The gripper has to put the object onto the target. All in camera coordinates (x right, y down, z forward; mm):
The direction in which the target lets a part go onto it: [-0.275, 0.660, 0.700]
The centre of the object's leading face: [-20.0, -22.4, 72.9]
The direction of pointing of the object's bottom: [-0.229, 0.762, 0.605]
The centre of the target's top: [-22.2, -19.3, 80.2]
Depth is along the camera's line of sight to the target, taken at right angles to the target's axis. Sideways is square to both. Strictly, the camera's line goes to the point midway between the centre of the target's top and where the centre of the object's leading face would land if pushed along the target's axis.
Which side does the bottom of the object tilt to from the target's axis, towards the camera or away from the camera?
Towards
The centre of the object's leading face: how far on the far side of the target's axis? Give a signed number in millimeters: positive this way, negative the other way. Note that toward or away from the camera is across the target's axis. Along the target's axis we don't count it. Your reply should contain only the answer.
-2.7
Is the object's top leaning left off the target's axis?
Yes
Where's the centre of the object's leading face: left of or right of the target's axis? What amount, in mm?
Left, 0.3 mm
